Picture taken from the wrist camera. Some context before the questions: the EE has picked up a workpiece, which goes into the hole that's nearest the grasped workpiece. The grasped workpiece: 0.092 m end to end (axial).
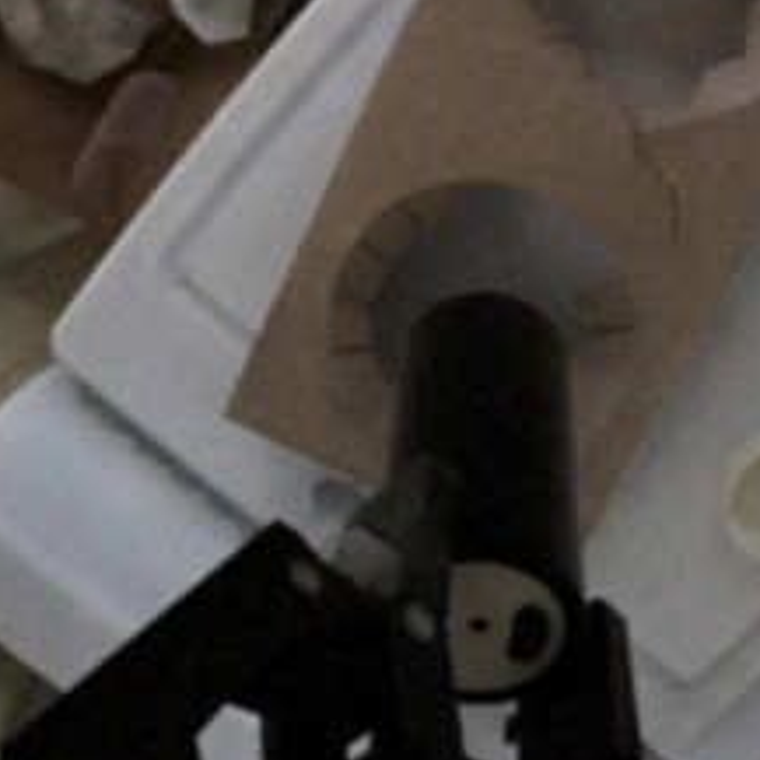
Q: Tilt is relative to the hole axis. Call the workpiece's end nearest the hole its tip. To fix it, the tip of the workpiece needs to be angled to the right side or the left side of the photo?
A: It needs to be angled to the left side.
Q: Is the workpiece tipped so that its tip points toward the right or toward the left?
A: Its tip points toward the right.
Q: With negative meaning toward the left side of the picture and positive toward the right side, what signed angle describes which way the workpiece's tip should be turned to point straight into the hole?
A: -1.7°
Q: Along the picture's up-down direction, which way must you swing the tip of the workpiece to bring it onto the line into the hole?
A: Downward
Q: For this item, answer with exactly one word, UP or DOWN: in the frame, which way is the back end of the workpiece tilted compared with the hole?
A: DOWN
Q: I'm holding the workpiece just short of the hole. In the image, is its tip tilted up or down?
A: Up
